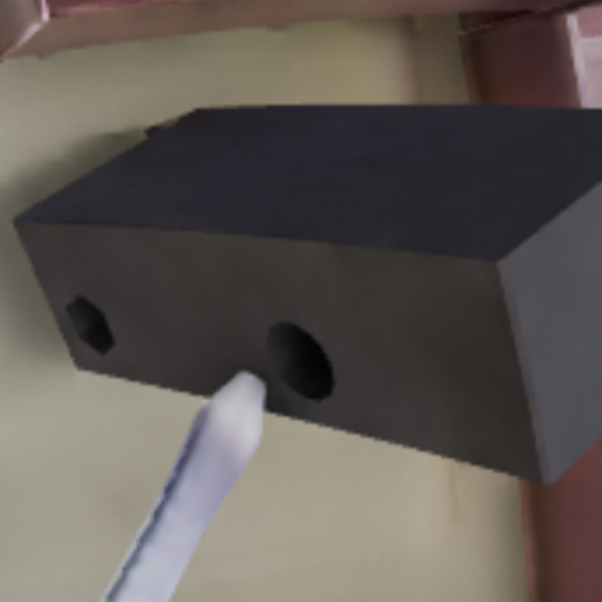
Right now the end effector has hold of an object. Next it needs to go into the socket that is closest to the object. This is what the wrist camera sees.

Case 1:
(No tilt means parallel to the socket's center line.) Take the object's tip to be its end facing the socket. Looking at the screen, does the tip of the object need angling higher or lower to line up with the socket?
Lower
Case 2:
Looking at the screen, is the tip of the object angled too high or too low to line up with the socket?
Too high
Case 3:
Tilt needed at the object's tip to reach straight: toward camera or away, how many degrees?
Toward, 5°
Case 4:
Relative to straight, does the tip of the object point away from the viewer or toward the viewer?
away
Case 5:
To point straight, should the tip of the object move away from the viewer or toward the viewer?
toward
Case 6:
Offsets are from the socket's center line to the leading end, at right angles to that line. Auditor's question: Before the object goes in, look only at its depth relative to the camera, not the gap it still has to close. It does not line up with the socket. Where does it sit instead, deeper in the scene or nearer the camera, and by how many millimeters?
Deeper in the scene, 10.6 mm
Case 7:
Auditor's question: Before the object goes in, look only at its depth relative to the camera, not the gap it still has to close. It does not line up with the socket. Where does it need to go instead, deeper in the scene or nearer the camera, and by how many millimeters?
Nearer the camera, 10.6 mm
